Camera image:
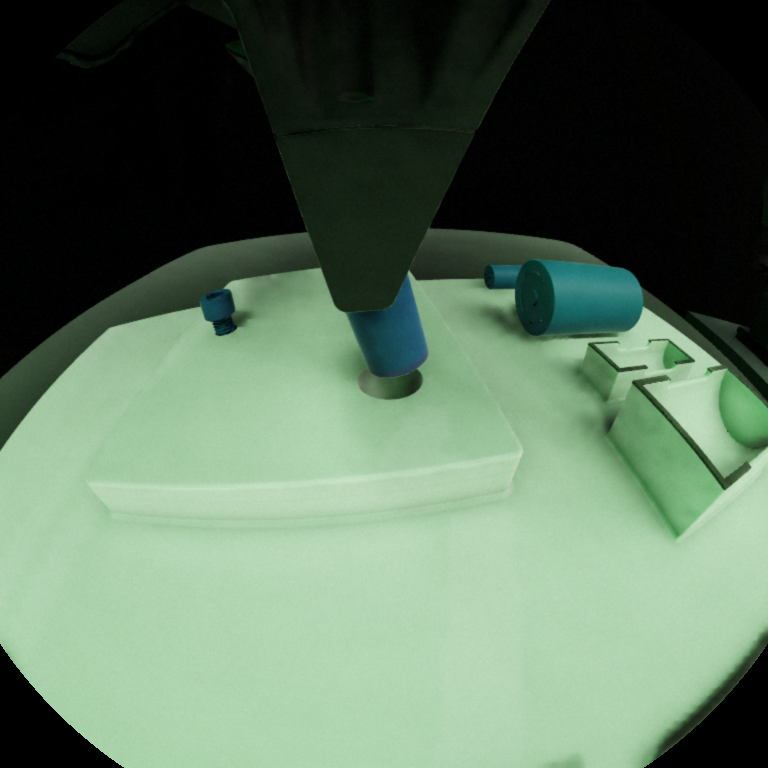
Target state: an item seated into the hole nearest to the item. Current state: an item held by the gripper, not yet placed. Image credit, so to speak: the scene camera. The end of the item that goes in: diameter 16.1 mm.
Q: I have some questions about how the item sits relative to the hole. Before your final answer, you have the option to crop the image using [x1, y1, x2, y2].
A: [320, 290, 470, 440]
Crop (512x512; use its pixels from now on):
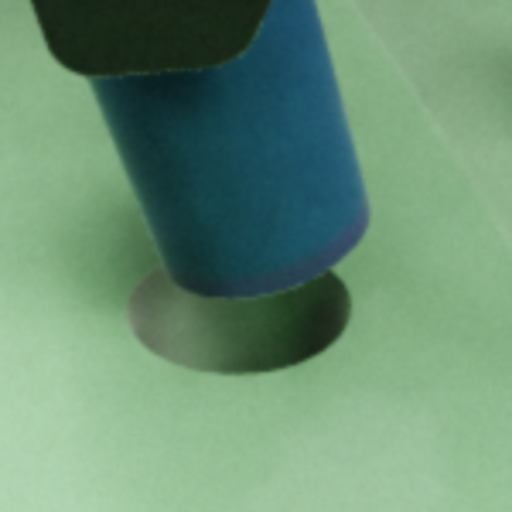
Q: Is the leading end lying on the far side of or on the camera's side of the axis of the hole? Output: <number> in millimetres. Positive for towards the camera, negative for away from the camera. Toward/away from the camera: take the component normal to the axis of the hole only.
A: -1.4
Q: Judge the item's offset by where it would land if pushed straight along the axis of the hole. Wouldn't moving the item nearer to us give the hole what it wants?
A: Yes
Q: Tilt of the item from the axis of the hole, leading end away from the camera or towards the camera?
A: away
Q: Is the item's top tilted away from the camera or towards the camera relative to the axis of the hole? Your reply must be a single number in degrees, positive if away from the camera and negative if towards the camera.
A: -2
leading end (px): (266, 234)
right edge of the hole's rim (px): (350, 300)
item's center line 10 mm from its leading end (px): (229, 119)
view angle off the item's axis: 57°
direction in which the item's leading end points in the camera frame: [0.28, 0.75, 0.60]
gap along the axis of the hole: 5.2 mm
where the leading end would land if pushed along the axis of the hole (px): (267, 291)
